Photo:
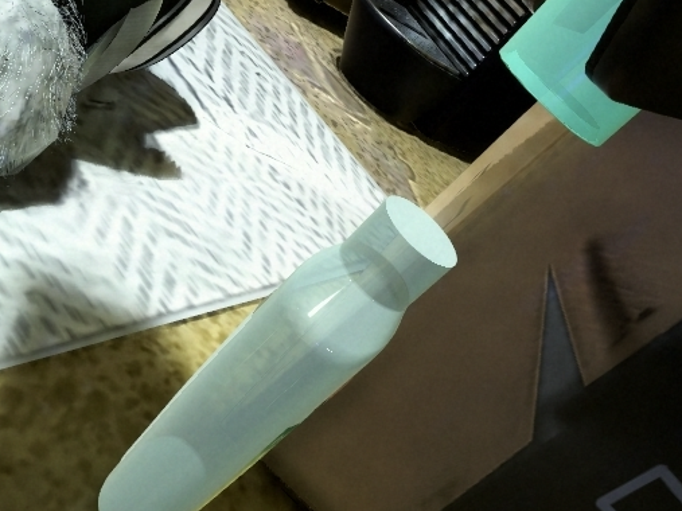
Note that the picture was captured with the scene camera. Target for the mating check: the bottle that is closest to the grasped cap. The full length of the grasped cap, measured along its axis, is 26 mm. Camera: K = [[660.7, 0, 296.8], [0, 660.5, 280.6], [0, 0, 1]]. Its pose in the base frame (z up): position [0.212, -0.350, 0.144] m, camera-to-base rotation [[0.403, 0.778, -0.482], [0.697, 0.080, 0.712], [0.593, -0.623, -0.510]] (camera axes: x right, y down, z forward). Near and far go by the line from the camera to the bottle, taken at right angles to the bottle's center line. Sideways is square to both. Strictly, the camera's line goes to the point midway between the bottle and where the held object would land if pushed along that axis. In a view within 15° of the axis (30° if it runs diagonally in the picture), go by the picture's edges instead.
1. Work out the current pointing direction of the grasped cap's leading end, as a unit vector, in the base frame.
[0.00, 0.01, -1.00]
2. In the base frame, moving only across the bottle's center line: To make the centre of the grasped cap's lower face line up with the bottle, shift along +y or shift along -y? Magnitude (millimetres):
1.2 mm -y
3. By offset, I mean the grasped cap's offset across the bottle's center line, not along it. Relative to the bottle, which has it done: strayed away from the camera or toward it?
away
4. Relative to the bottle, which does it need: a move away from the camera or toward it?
toward
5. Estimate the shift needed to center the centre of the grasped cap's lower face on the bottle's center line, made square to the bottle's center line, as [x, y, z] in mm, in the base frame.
[2.0, -1.2, 0.0]
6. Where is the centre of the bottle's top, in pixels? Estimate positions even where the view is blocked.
(421, 230)
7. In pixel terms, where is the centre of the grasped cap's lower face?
(548, 99)
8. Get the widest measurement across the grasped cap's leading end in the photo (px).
138
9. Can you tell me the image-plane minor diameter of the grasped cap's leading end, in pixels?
17
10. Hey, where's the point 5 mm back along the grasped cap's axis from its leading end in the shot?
(572, 75)
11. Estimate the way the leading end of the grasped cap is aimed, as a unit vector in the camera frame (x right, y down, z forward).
[-0.59, 0.62, 0.52]
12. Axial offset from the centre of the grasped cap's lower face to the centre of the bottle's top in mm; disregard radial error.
30.4 mm
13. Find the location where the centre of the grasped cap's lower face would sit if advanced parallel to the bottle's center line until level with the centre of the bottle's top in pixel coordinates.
(420, 223)
